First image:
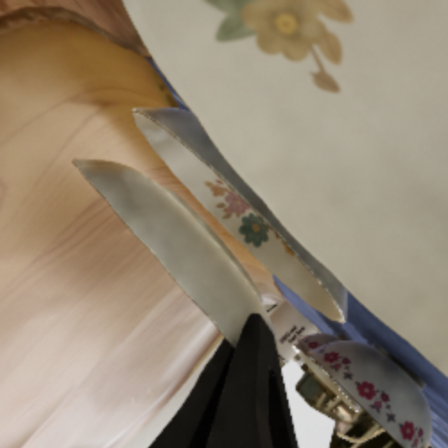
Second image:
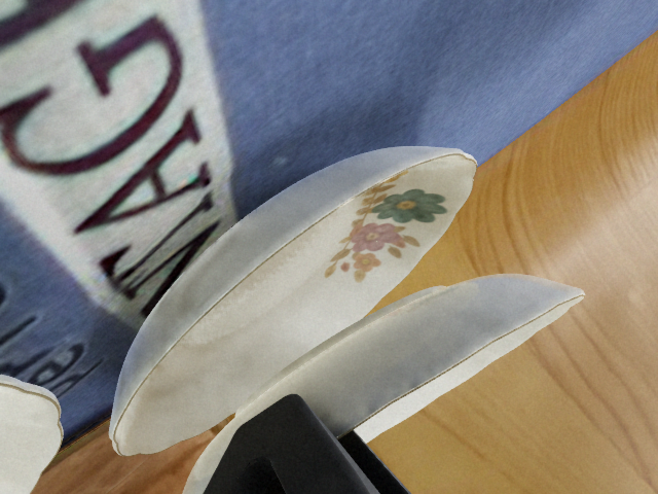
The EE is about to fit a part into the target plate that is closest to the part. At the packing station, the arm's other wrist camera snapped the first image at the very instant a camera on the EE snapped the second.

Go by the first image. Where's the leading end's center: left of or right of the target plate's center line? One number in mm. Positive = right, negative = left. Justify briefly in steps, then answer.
Leading end at [211, 246], target plate at [235, 222]
Gap along the axis ≈ 14.0 mm
Pushed straight in, it lands at [235, 222]
Its miss has a component of 1.1 px left
Scale that way ≈ 2.43 px/mm
Offset = 1.1 / 2.43 = 0.5 mm
Answer: -0.5
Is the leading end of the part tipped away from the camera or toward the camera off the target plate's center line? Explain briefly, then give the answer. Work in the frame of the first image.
If it were straight, the part would be seen about 89° from end-on
It's seen about 83° from end-on
Its back end leans 89 - 83 = 6° toward the camera, so its leading end points away from the camera
Answer: away
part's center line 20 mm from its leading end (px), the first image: [173, 278]
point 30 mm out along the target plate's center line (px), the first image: [184, 274]
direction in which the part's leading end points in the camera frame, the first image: [0.75, -0.65, 0.14]
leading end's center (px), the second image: [344, 354]
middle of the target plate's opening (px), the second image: [309, 312]
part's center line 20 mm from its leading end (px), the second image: [386, 424]
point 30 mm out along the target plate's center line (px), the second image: [383, 404]
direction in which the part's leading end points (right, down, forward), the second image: [-0.51, -0.81, 0.29]
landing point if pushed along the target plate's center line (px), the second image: [310, 312]
